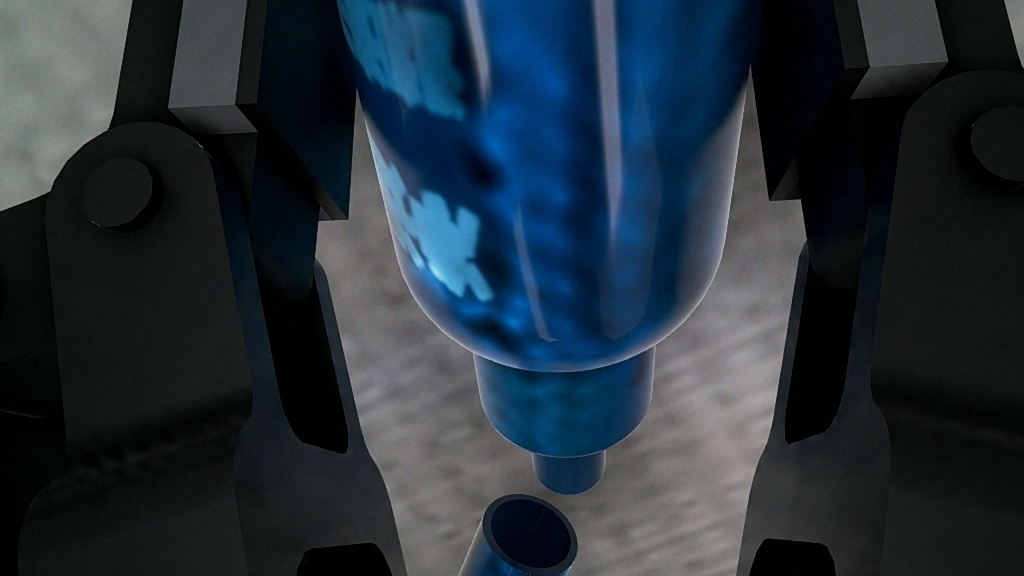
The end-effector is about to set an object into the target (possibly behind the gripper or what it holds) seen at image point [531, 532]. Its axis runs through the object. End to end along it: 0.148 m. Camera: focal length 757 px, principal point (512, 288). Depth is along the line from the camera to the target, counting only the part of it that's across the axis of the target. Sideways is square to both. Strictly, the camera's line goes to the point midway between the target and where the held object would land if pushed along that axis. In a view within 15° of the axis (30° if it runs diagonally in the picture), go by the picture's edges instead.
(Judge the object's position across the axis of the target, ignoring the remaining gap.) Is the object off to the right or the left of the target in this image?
The right
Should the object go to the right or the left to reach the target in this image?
The left
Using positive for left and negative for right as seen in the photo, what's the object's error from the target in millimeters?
-1.0 mm
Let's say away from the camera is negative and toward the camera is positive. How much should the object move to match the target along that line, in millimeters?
+2.5 mm
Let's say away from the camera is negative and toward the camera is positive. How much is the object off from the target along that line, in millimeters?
-2.5 mm
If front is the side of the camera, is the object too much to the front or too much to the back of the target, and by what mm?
Too much to the back, 2.5 mm.
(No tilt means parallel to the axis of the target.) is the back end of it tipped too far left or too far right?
left
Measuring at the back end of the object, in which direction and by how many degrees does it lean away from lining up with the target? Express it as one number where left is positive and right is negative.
+16°
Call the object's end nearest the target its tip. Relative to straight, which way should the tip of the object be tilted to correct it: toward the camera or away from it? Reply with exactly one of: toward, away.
toward
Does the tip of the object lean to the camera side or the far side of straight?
It leans to the far side, by 19°.
